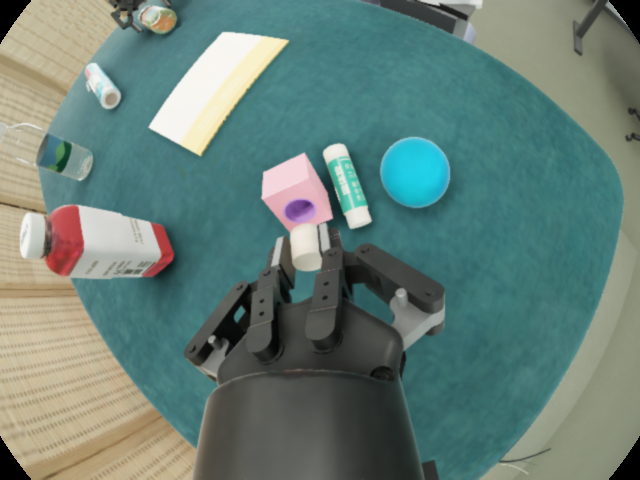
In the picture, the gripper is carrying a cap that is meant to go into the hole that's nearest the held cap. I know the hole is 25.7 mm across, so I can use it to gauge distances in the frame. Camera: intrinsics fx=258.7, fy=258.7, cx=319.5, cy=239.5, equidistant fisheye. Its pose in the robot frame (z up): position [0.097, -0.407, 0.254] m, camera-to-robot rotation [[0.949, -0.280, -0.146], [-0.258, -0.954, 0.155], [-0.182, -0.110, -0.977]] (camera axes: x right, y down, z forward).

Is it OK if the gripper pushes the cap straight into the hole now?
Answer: No. Tilt the cap's back end 2° toward the viewer, pivoting on its leading end. Move the cap 3 mm to the left and 4 mm away from the viewer. Then slide it straight in.
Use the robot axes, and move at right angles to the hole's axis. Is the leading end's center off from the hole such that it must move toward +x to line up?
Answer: No
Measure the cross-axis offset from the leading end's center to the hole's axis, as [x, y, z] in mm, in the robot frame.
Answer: [-3.9, -1.4, -2.3]
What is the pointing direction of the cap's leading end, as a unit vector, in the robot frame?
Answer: [0.01, 0.87, -0.48]
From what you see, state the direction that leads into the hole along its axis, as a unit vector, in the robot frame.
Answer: [0.00, 0.86, -0.52]
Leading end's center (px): (306, 234)
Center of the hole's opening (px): (299, 211)
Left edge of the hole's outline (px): (285, 212)
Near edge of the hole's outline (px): (298, 199)
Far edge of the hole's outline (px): (301, 221)
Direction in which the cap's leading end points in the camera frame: [-0.13, -0.78, 0.61]
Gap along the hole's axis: 30 mm
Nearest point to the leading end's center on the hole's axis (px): (302, 237)
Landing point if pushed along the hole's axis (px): (303, 207)
